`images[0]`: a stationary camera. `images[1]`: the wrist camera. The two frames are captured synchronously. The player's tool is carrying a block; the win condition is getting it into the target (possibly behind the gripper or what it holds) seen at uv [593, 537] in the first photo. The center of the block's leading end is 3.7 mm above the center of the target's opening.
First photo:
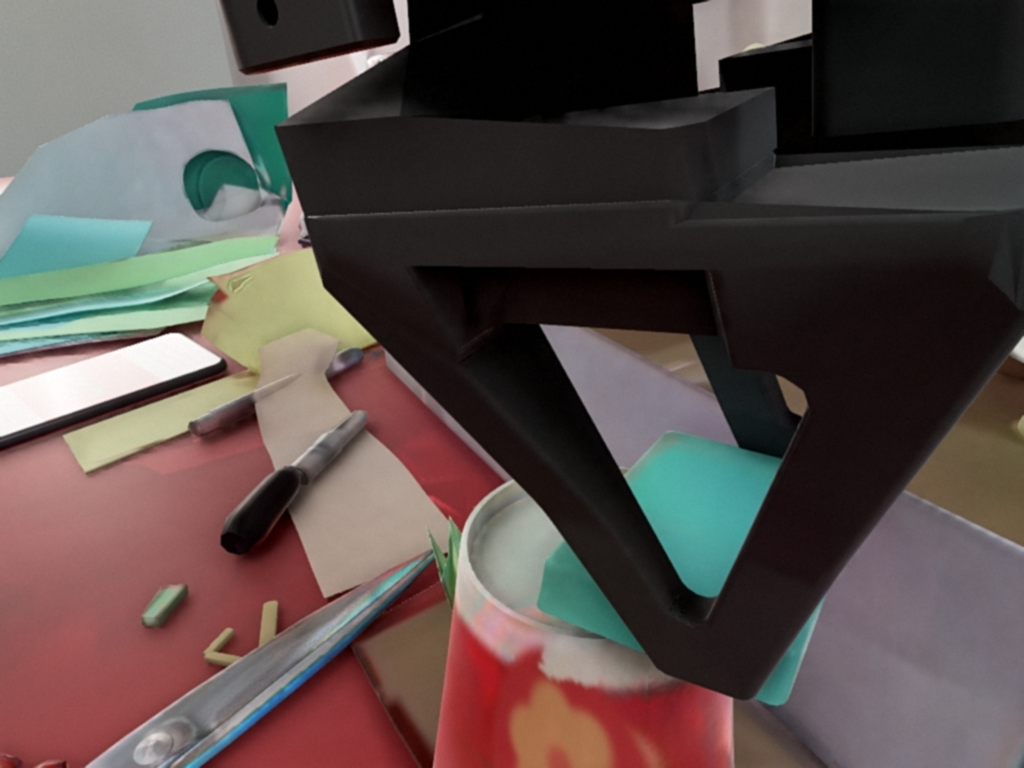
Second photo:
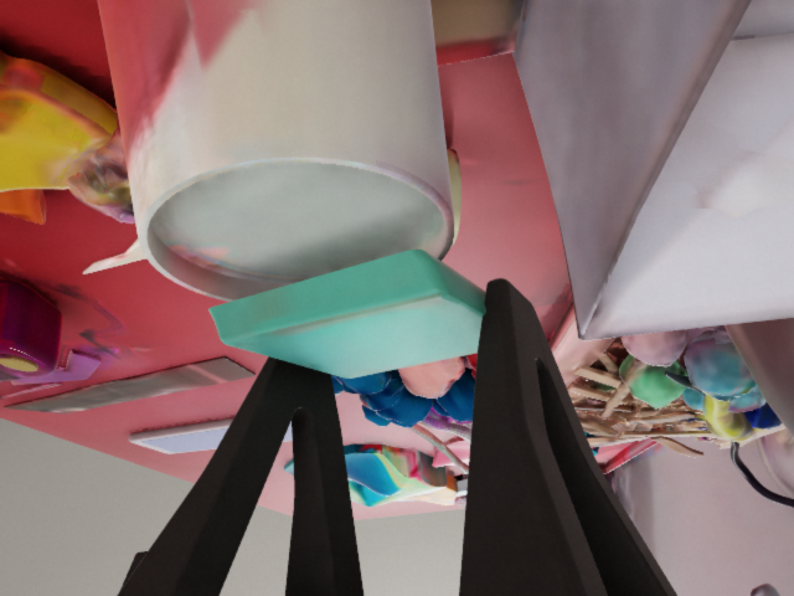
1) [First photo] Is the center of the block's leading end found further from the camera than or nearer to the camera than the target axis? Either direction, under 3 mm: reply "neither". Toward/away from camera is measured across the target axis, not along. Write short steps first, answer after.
The first photo: leading end at (700, 564), target at (593, 537)
The second photo: leading end at (365, 306), target at (300, 248)
Let g be the gap along the axis, d the offset away from the first photo's camera, and s the offset to the right in the first photo
s ≈ 19.5 mm
In the first photo it looks -4.6 mm out along the axis: 0.79 g + 0.61 d - 0.05 s = -4.6
In the second photo it looks 11.8 mm out along the axis: 0.89 g - 0.41 d + 0.22 s = 11.8
Solving: g = 3.6 mm, d = -10.6 mm
Answer: Nearer
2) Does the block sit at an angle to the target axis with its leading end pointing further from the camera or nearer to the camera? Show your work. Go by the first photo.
If it were straight, the block would be seen about 51° from end-on
It's seen about 49° from end-on
Its tail end leans 51 - 49 = 2° nearer to the camera, so its leading end points further from the camera
Answer: Further
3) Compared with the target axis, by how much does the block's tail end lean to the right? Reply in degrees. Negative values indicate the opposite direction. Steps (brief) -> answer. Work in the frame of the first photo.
Leading end at (700, 564)
10 mm back along its center line: (702, 518)
If it were straight, that would be at (703, 517)
The difference has a component of 1.1 px to the left
At about 6.12 px/mm, that's 1.1 / 6.12 = 0.2 mm
Its tail end leans asin(0.2 / 10) = 1° that way, so its leading end points to the right
Answer: -1
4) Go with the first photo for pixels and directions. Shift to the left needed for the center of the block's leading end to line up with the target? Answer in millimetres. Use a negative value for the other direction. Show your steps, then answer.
Leading end at (700, 564), target at (593, 537)
Gap along the axis ≈ 3.7 mm
Pushed straight in, it lands at (699, 581)
Its miss has a component of 106.7 px to the right
Scale that way ≈ 5.47 px/mm
Offset = 106.7 / 5.47 = 19.5 mm
Answer: 19.5
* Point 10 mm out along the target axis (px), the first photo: (593, 494)
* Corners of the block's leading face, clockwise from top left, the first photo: (648, 468), (853, 522), (784, 714), (533, 611)
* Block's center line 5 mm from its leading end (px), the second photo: (366, 330)
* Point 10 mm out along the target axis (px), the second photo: (303, 302)
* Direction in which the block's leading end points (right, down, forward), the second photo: [-0.06, -0.93, 0.37]
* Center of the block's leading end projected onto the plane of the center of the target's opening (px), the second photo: (364, 289)
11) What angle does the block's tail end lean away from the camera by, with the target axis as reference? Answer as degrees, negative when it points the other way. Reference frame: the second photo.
1
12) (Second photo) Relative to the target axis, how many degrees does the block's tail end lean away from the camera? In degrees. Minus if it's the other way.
1
